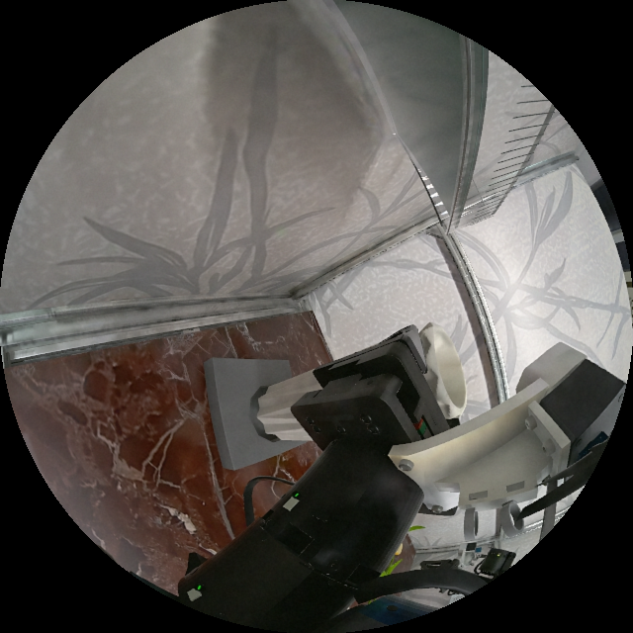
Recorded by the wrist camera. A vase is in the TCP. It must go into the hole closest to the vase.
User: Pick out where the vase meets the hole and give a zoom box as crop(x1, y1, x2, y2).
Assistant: crop(210, 250, 530, 570)
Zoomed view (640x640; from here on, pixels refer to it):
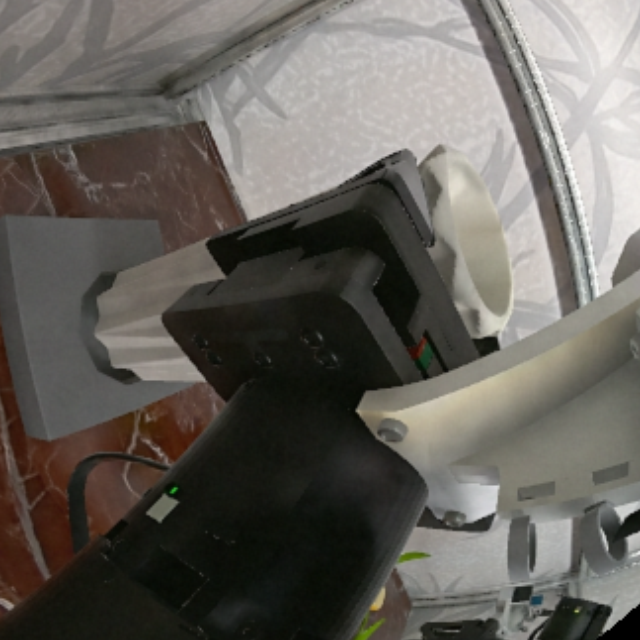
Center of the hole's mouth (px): [127, 326]
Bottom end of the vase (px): [144, 323]
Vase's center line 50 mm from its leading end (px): [182, 317]
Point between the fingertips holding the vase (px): [437, 232]
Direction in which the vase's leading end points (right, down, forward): [-0.61, 0.42, 0.67]
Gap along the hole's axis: 14 mm
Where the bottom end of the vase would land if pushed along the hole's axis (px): [130, 325]
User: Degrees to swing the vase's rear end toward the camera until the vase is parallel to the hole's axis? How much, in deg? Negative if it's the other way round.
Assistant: -15
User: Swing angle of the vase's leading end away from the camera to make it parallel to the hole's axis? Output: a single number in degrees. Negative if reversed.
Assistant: -15
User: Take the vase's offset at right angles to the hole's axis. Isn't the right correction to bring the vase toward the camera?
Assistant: Yes
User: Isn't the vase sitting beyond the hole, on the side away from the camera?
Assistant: Yes
